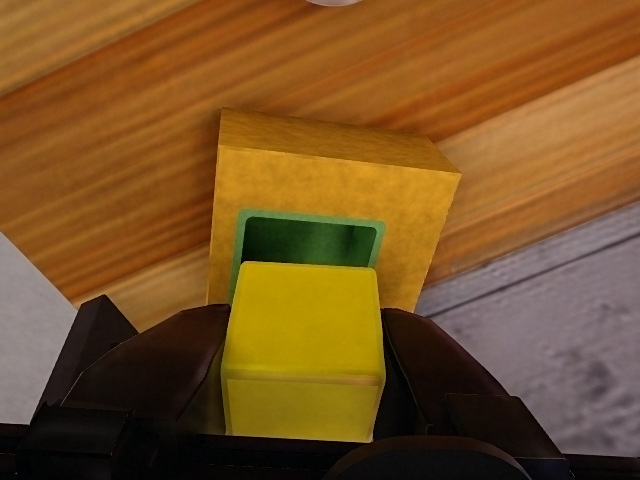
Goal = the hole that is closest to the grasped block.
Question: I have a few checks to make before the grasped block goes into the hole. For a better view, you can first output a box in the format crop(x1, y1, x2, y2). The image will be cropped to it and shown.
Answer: crop(170, 140, 480, 450)
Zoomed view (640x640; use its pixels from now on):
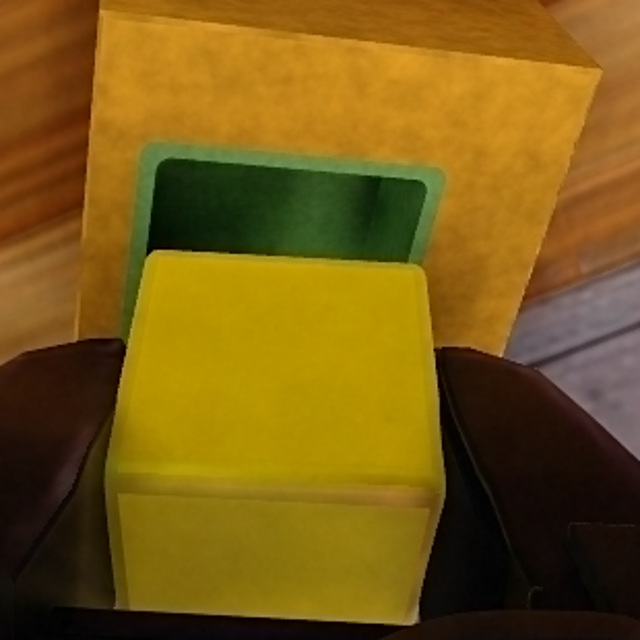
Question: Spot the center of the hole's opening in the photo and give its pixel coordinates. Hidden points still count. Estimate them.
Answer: (276, 278)
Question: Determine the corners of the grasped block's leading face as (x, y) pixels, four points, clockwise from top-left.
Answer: (147, 241), (426, 256), (395, 424), (157, 412)
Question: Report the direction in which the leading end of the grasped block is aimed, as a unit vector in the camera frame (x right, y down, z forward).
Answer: [0.02, -0.64, 0.77]
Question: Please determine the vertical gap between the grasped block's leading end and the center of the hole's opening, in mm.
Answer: 9.2 mm
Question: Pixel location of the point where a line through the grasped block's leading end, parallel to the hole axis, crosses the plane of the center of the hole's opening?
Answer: (272, 293)
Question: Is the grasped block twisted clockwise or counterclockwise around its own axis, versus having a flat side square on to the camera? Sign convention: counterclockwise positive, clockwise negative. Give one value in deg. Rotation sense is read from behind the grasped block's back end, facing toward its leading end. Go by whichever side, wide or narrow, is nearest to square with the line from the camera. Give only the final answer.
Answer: 0
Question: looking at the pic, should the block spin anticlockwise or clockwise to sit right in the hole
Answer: clockwise
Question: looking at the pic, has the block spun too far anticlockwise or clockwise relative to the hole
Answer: anticlockwise
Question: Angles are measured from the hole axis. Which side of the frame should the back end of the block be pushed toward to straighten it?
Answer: Right
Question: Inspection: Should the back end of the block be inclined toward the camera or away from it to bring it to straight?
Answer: The back end should be inclined 7° toward the camera.
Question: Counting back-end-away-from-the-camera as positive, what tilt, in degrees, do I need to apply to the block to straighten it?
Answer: -7 degrees
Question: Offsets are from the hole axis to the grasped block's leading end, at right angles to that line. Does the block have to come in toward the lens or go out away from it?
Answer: in
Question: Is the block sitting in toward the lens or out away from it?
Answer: out
